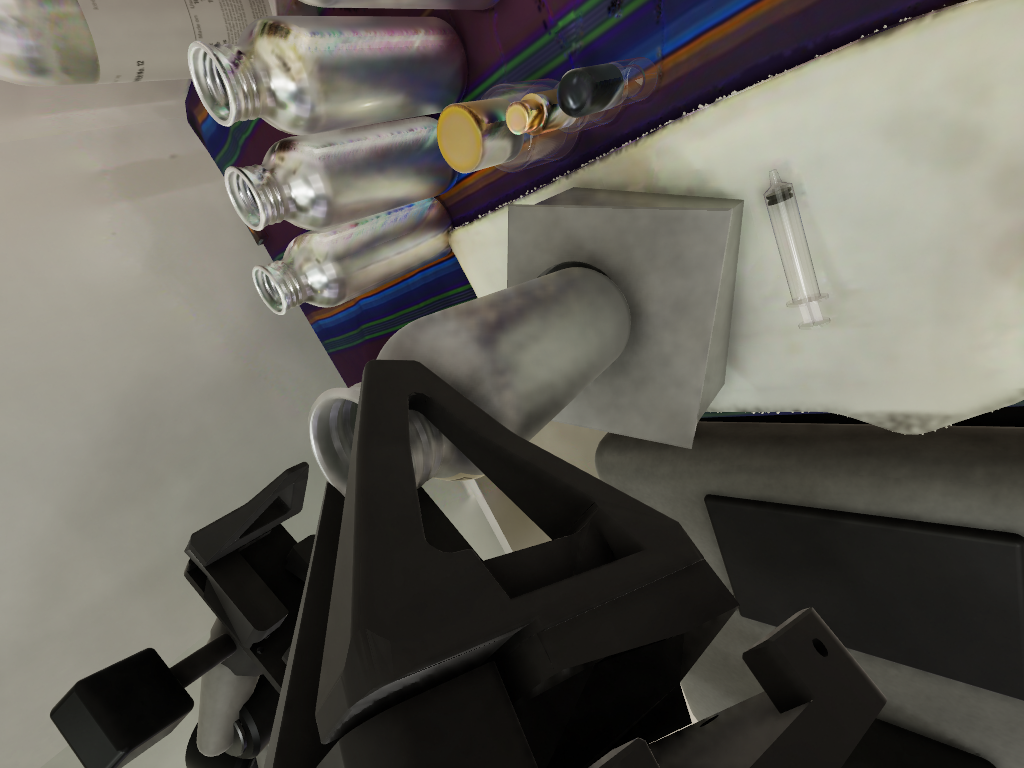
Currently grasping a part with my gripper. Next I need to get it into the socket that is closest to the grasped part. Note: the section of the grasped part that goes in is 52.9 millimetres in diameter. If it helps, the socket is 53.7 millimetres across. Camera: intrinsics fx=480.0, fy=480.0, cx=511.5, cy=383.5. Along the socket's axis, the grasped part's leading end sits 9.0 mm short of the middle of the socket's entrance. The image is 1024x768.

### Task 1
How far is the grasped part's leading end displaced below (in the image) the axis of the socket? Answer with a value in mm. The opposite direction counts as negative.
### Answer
+0.6
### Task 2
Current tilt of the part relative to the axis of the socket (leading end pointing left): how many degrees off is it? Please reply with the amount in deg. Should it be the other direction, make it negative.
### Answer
-4
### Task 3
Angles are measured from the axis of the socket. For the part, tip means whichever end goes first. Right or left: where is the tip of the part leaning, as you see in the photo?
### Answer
right
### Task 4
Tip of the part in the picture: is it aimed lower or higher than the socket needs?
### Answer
higher
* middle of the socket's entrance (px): (572, 314)
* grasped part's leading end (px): (580, 320)
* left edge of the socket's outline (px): (525, 310)
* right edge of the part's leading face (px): (631, 326)
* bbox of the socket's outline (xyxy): [525, 261, 624, 363]
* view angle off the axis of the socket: 21°
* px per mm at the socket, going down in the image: 1.9
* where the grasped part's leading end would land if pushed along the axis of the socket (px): (585, 316)
